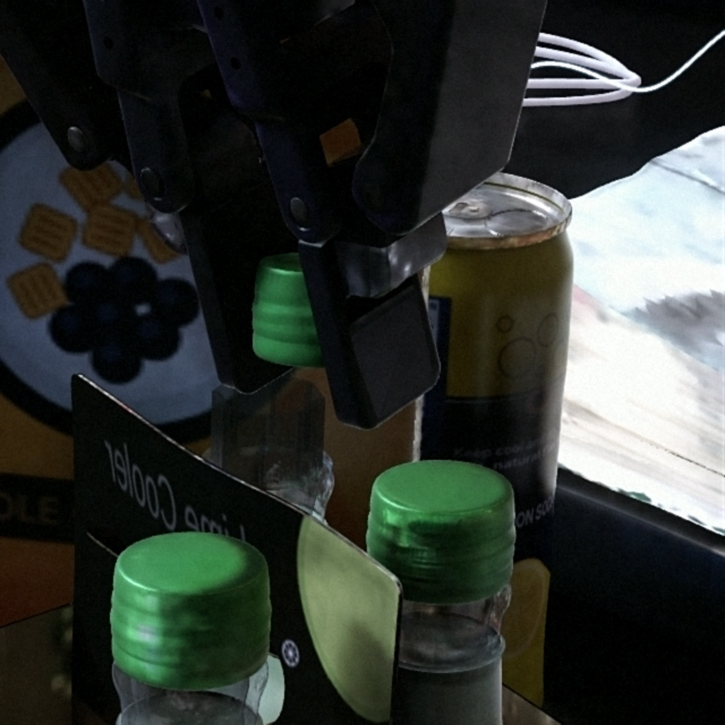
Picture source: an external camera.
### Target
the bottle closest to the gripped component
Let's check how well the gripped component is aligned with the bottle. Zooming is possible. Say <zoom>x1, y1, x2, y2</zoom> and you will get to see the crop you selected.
<zoom>160, 200, 540, 580</zoom>
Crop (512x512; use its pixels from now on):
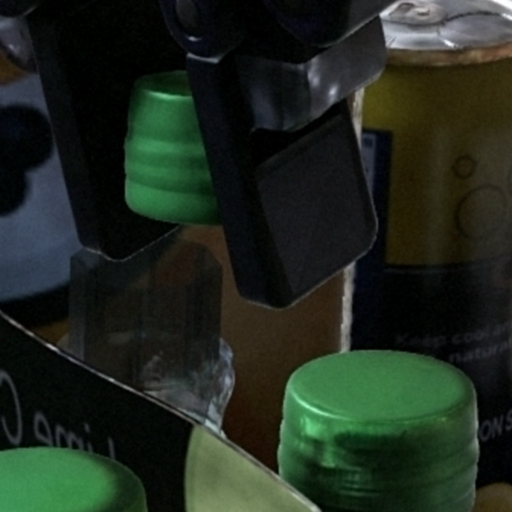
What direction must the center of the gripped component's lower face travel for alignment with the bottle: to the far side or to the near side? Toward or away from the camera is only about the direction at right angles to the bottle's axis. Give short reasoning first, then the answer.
Bottom at [218, 209], bottle at [146, 261]
Gap along the axis ≈ 10.2 mm
Pushed straight on, it lands at [215, 278]
Its miss has a component of 14.2 px to the near side
Scale that way ≈ 2.88 px/mm
Offset = 14.2 / 2.88 = 4.9 mm
Answer: far side
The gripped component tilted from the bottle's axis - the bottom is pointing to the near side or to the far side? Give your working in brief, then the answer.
If it were straight, the gripped component would be seen about 68° from end-on
It's seen about 79° from end-on
Its back end leans 79 - 68 = 11° to the far side, so its bottom points to the near side
Answer: near side
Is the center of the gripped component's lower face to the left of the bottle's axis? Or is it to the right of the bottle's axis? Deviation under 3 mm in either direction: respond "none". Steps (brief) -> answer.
Bottom at [218, 209], bottle at [146, 261]
Gap along the axis ≈ 10.2 mm
Pushed straight on, it lands at [215, 278]
Its miss has a component of 70.3 px right
Scale that way ≈ 7.24 px/mm
Offset = 70.3 / 7.24 = 9.7 mm
Answer: right
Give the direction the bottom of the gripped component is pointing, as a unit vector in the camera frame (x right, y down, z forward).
[-0.04, 0.98, 0.20]
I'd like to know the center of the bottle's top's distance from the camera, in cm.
52.8 cm
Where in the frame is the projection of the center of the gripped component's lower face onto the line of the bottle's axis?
[148, 193]
